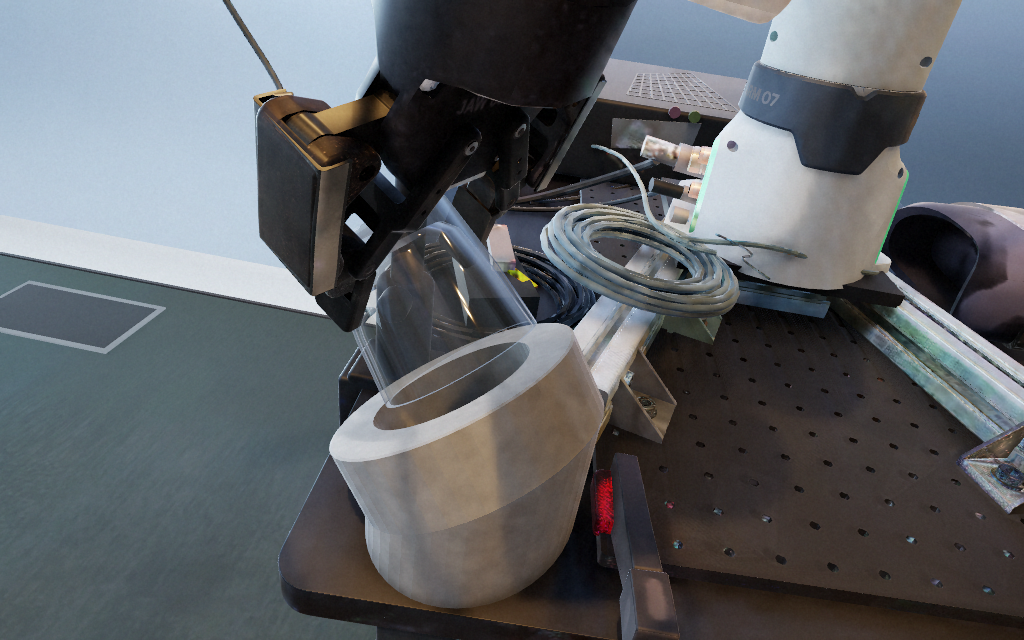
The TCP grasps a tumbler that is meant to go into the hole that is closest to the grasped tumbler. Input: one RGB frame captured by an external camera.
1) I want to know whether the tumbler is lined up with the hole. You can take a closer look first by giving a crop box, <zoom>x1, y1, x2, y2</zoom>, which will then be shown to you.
<zoom>290, 140, 700, 550</zoom>
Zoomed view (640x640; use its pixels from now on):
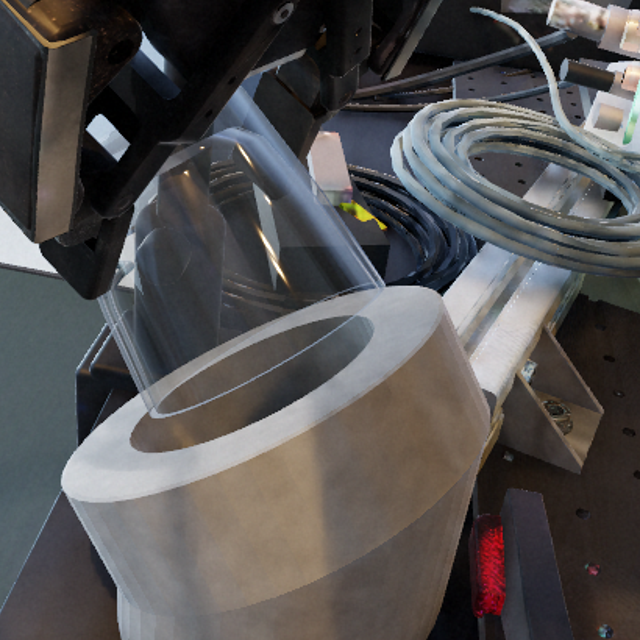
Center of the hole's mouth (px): (252,378)
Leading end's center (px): (268,346)
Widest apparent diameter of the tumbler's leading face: 268 px
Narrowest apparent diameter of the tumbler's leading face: 39 px
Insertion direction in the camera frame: [0.40, 0.89, 0.22]
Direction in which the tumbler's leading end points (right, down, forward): [0.48, 0.87, 0.12]
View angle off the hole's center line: 75°
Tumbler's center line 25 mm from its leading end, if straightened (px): (230,269)
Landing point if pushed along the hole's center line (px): (281,374)
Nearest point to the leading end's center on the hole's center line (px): (238,351)
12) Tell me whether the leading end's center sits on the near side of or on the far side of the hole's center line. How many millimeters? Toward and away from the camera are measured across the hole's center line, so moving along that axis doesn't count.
10.5 mm to the near side
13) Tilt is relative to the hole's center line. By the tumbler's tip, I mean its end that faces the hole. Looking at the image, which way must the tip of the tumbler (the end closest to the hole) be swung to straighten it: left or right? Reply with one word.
left
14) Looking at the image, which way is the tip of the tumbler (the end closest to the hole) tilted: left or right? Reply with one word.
right
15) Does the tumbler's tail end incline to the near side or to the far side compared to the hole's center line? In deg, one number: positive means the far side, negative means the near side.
+6
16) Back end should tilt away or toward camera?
toward
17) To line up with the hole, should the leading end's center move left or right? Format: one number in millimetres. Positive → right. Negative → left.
-8.4
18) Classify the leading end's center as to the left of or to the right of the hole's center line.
Right
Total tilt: 7°
